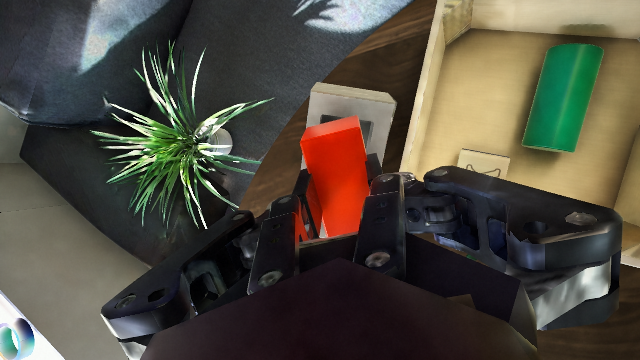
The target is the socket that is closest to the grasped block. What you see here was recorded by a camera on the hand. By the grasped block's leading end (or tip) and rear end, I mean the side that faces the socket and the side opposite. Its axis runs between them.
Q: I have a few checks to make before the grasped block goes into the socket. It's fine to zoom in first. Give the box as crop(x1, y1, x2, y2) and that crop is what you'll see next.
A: crop(250, 60, 420, 230)
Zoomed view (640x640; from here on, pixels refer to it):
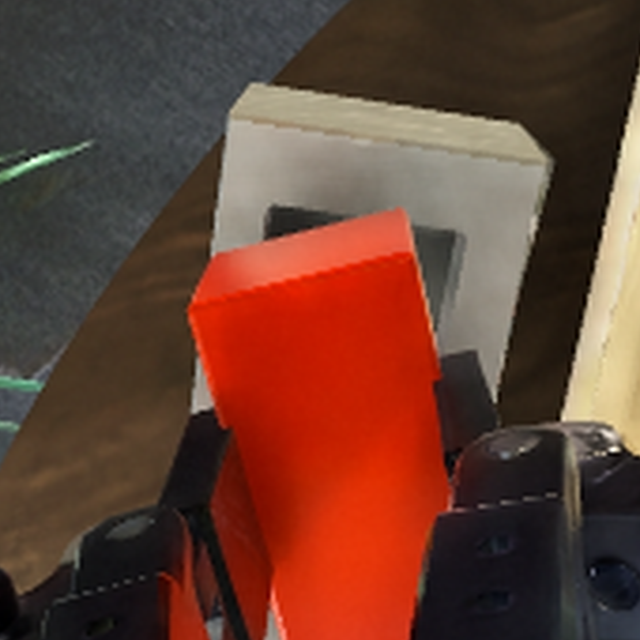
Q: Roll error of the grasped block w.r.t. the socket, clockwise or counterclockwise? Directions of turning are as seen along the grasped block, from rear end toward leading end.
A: Counterclockwise
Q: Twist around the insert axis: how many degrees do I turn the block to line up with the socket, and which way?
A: 23°, clockwise
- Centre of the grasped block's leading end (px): [353, 420]
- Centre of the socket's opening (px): [335, 407]
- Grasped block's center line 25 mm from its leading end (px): [350, 484]
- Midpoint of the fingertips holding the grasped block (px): [348, 451]
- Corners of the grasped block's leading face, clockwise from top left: [209, 252], [406, 204], [487, 575], [307, 609]
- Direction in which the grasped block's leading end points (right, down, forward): [0.08, -0.36, 0.93]
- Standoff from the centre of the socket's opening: 10.8 mm
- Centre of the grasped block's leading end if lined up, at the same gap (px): [333, 431]
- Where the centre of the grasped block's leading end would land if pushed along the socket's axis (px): [354, 396]
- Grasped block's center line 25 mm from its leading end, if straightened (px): [351, 485]
